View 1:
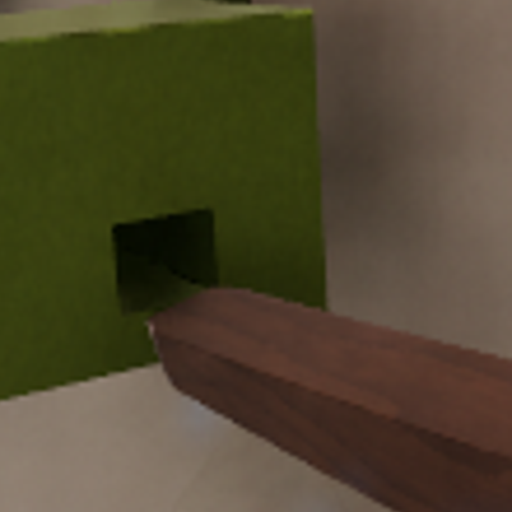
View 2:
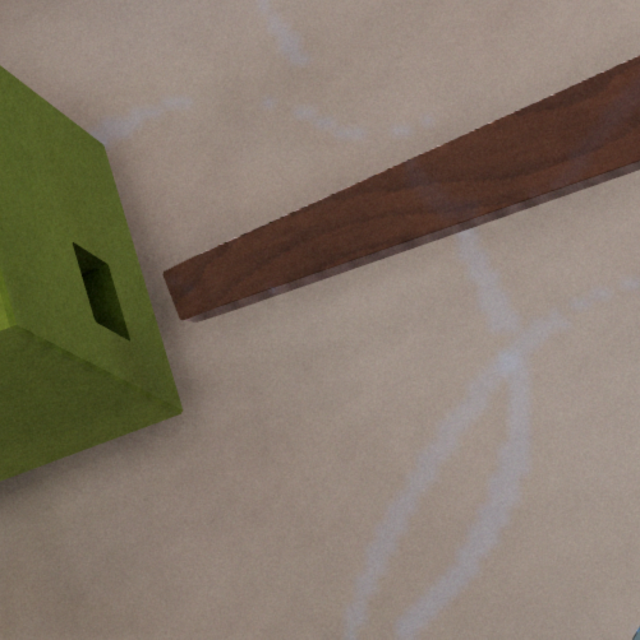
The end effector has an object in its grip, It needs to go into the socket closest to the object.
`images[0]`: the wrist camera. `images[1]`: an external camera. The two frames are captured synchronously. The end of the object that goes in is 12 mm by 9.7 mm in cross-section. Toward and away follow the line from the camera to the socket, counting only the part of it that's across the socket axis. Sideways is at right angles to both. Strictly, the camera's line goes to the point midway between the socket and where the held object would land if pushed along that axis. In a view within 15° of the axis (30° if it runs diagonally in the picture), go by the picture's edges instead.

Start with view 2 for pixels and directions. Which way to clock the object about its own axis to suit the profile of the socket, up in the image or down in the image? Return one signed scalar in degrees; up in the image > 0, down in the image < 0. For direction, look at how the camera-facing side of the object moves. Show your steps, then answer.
Across its leading end, its midline runs from (168, 273) to (187, 322)
Matched to the socket, that would run from (170, 274) to (186, 322)
So it's rolled about 12° down in the image
Answer: 12
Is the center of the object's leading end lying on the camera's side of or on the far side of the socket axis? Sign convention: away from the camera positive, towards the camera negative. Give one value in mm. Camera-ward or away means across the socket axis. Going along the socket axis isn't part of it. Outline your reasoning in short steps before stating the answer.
View 2: leading end at (178, 298), socket at (101, 292)
View 1: leading end at (186, 328), socket at (166, 261)
Let g be the gap along the axis, d the offset away from view 2's camera, and s the offset downward in view 2
s ≈ 4.1 mm
In view 2 it looks 8.6 mm out along the axis: 0.97 g + 0.26 d = 8.6
In view 1 it looks 6.0 mm across the axis (down is positive): -0.78 d + 0.62 s = 6.0
Solving: g = 10.1 mm, d = -4.4 mm
Answer: -4.4
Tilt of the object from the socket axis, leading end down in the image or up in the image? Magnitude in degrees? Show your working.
Leading end at (178, 298)
50 mm back along its center line: (546, 151)
If it were straight, that would be at (548, 158)
The difference has a component of 7.2 px up in the image
At about 8.02 px/mm, that's 7.2 / 8.02 = 0.9 mm
Its back end leans asin(0.9 / 50) = 1° that way, so its leading end points down in the image
Answer: down, 1°
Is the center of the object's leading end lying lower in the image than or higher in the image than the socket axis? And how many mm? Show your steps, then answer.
Leading end at (178, 298), socket at (101, 292)
Gap along the axis ≈ 10.1 mm
Pushed straight in, it lands at (105, 325)
Its miss has a component of 32.5 px down in the image
Scale that way ≈ 7.85 px/mm
Offset = 32.5 / 7.85 = 4.1 mm
Answer: lower, 4.1 mm
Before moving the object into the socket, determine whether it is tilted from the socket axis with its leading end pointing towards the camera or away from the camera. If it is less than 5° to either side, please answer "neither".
neither
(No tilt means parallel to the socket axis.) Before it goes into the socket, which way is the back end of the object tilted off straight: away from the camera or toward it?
The back end is tilted 3° away from the camera.
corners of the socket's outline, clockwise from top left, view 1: (111, 225), (212, 206), (219, 294), (120, 316)
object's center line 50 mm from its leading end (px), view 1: (479, 448)
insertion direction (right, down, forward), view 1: [-0.63, -0.15, 0.76]
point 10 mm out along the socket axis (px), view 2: (173, 265)
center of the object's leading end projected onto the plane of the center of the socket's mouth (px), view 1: (149, 307)
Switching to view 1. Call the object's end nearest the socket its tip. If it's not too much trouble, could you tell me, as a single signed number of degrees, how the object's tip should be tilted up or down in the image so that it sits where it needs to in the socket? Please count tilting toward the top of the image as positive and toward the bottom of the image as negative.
+3°
